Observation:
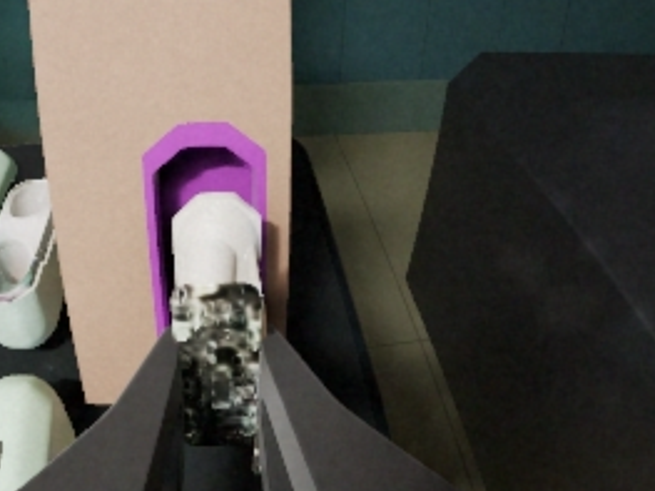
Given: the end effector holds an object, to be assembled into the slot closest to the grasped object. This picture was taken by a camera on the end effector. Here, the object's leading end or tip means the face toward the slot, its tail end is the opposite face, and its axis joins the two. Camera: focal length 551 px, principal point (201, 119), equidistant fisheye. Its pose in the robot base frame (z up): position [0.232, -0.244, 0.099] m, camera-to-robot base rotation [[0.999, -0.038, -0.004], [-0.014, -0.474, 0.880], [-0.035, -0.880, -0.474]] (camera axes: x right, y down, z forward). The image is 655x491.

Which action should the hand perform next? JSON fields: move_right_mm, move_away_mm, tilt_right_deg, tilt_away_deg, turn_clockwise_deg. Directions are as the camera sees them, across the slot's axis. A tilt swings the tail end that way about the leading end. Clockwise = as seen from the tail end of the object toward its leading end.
{"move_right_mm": -1.8, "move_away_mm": -3.3, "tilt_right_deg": 1, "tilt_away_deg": -5, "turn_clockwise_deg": -1}
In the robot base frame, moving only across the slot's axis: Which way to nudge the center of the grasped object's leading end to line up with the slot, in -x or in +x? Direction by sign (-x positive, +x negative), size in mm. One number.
+1.8
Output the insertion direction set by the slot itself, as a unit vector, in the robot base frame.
[0.00, 0.97, -0.23]
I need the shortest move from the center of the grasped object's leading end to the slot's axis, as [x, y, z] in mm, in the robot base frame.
[-1.8, 0.7, 3.2]
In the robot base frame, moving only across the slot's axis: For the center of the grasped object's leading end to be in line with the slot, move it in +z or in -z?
+z
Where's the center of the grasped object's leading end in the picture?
(218, 304)
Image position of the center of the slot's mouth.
(208, 272)
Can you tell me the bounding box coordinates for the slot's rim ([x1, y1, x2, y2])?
[153, 145, 257, 372]
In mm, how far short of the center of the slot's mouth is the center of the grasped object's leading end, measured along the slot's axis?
8.5 mm
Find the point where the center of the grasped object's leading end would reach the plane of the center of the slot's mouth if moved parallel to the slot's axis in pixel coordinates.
(216, 284)
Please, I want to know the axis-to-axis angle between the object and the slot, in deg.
5
